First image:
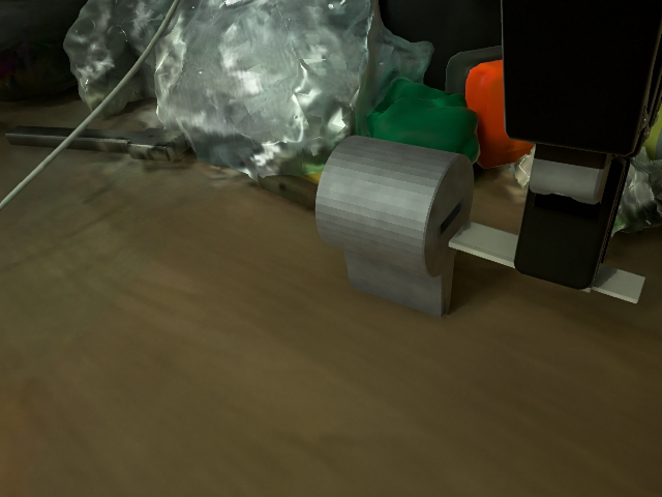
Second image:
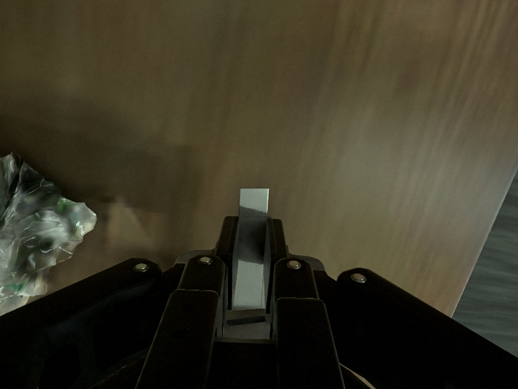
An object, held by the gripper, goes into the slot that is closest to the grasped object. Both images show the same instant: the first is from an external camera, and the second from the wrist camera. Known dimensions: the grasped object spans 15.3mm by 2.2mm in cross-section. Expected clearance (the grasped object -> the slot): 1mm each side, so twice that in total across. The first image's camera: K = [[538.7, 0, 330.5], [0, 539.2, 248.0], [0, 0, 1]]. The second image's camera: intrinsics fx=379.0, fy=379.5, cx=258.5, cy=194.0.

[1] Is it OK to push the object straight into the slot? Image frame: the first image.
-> No. Tilt the object's tail end 3.0° up in the image, pivoting on its leading end. Move the object 4 mm up in the image and 1 mm closer to the camera. Then slide it straight in.
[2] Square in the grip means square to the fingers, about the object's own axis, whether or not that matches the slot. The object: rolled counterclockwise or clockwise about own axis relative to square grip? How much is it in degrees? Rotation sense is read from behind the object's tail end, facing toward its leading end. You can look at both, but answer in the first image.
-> 13.0° counterclockwise
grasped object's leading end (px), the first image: (457, 232)
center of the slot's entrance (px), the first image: (450, 217)
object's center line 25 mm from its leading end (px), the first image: (533, 256)
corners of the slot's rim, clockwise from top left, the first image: (461, 199), (460, 209), (440, 236), (440, 225)
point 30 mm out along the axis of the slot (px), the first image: (543, 240)
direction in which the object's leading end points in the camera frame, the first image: [-0.83, -0.31, 0.47]
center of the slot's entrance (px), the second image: (246, 320)
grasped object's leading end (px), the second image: (247, 308)
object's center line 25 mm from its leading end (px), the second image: (250, 257)
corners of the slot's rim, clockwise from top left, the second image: (226, 320), (264, 315), (266, 321), (227, 326)
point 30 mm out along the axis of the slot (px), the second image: (249, 259)
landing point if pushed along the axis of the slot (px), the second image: (247, 314)
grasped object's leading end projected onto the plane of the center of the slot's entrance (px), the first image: (448, 230)
